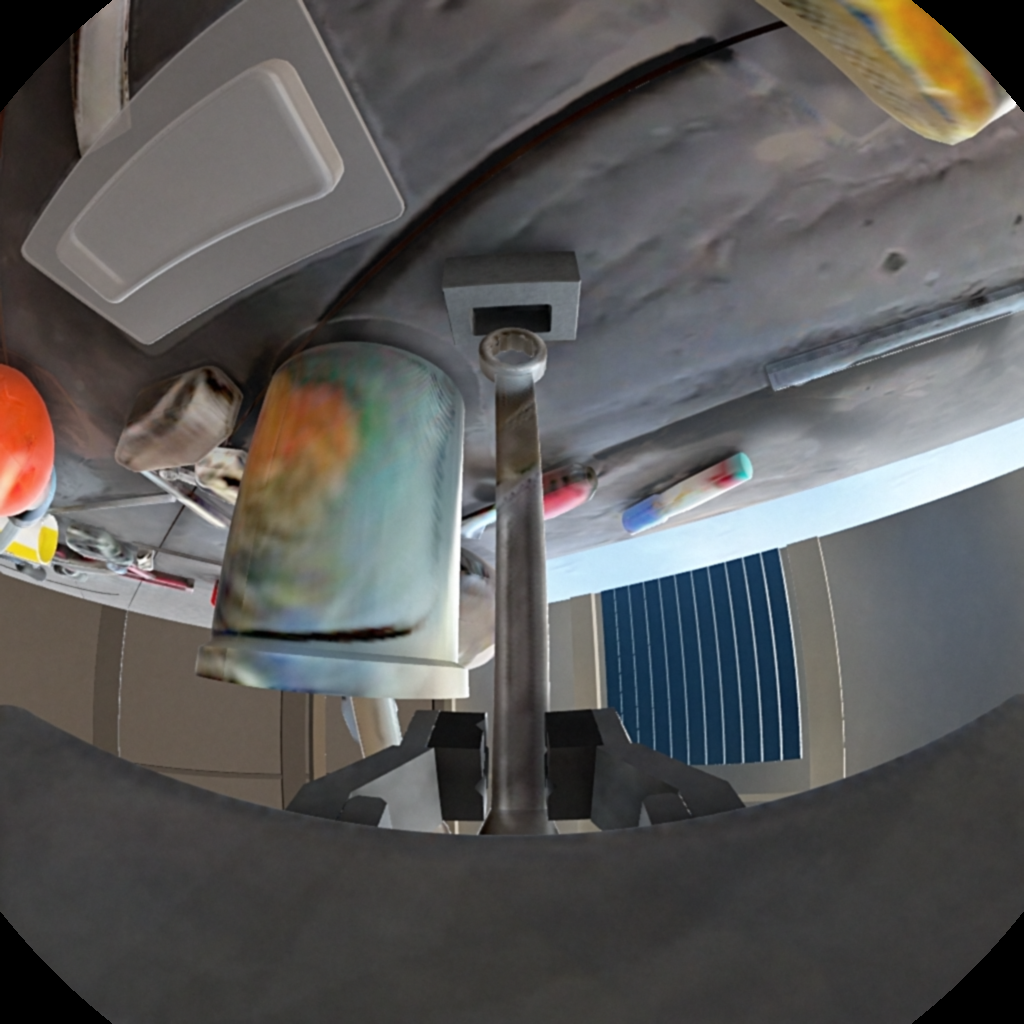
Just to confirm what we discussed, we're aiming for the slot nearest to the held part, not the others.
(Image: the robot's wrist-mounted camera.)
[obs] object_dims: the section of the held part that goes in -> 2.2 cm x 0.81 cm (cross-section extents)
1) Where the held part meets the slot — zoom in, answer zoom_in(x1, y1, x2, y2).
zoom_in(420, 220, 720, 520)
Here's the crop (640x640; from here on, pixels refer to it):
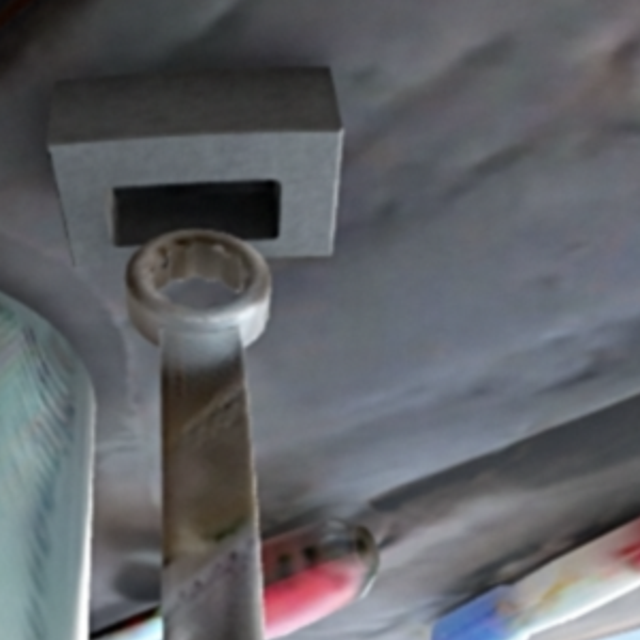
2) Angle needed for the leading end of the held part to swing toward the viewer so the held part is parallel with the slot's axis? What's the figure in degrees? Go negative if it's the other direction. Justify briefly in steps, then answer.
If it were straight, the held part would be seen about 45° from end-on
It's seen about 40° from end-on
Its tail end leans 45 - 40 = 5° toward the viewer, so its leading end points away from the viewer
Answer: 5
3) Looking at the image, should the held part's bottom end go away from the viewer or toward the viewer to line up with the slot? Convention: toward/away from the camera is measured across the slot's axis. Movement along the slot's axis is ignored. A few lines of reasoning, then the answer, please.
Leading end at [194, 246], slot at [193, 213]
Gap along the axis ≈ 1.7 mm
Pushed straight in, it lands at [194, 239]
Its miss has a component of 25.8 px away from the viewer
Scale that way ≈ 4.37 px/mm
Offset = 25.8 / 4.37 = 5.9 mm
Answer: Toward
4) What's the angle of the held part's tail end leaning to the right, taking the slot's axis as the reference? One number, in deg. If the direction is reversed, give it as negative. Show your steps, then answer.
Leading end at [194, 246]
50 mm back along its center line: [197, 496]
If it were straight, that would be at [202, 516]
The difference has a component of 5.0 px to the left
At about 7.64 px/mm, that's 5.0 / 7.64 = 0.7 mm
Its tail end leans asin(0.7 / 50) = 1° that way, so its leading end points to the right
Answer: -1
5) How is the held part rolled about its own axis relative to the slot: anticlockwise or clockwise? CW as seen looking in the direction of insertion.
Clockwise
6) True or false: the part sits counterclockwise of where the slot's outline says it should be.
False.
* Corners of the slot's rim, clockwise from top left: [101, 188], [281, 179], [279, 239], [111, 248]
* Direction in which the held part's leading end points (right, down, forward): [-0.01, -0.88, 0.47]
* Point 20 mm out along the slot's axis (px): [196, 307]
